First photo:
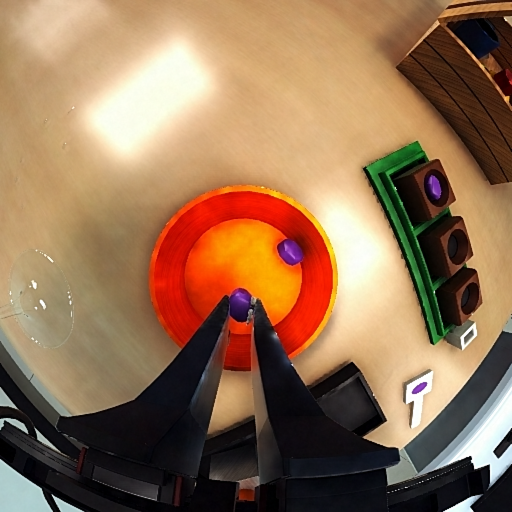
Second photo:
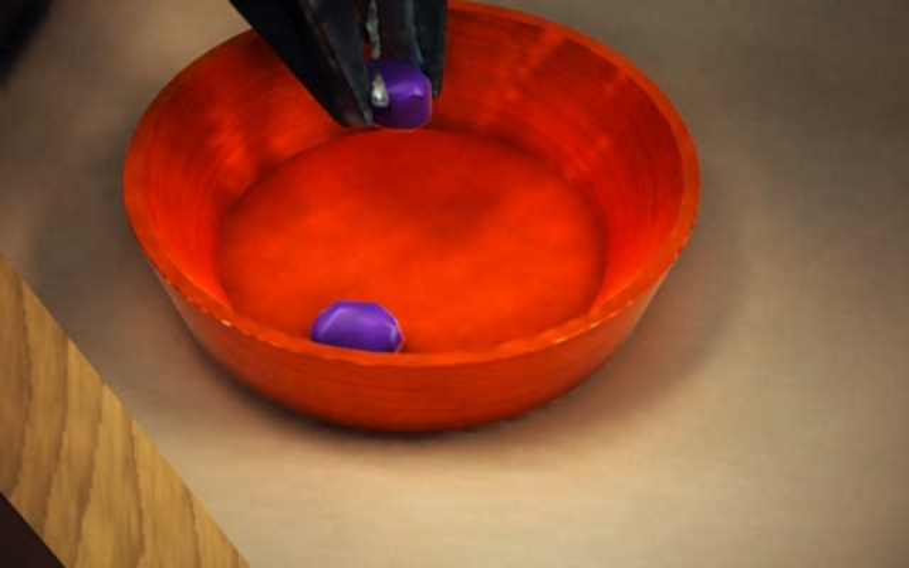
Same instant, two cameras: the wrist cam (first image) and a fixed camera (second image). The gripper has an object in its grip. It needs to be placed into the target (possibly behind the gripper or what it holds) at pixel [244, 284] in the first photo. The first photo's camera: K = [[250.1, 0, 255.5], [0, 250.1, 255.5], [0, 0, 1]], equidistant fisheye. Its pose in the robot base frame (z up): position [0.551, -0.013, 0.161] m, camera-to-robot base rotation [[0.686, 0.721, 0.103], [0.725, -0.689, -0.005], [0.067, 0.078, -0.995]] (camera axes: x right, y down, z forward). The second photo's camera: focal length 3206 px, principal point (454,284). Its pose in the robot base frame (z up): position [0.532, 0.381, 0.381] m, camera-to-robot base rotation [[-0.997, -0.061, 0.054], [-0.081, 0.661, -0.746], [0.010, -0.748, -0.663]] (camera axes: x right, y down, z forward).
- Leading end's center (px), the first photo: (241,301)
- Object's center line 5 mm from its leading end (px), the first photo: (240,305)
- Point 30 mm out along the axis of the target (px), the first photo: (245,300)
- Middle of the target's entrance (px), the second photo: (412,169)
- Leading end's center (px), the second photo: (392,118)
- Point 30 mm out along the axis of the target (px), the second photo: (412,24)
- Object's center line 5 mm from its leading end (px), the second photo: (390,92)
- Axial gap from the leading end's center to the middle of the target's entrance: 6.1 mm
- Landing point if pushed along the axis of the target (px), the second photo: (392,147)
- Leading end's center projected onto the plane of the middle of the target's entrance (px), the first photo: (241,298)
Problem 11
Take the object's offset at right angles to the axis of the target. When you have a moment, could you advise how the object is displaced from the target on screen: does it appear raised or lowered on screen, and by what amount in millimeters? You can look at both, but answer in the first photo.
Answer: Lowered, 6.6 mm
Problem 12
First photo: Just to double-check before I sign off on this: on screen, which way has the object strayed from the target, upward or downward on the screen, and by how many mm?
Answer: Downward, 6.6 mm
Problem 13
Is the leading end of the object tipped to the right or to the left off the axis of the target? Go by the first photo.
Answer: Right
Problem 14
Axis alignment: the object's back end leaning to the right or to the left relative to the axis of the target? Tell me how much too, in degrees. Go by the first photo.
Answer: 5° left
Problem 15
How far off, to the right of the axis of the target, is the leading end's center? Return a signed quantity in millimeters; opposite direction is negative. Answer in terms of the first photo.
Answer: -1.3
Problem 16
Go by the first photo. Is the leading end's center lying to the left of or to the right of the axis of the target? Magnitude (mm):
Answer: 1.3 mm left
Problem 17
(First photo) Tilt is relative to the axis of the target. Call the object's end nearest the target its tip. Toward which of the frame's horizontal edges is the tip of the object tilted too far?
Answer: Toward the top edge
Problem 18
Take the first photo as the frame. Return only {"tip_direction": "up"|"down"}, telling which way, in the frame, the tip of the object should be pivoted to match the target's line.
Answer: {"tip_direction": "down"}
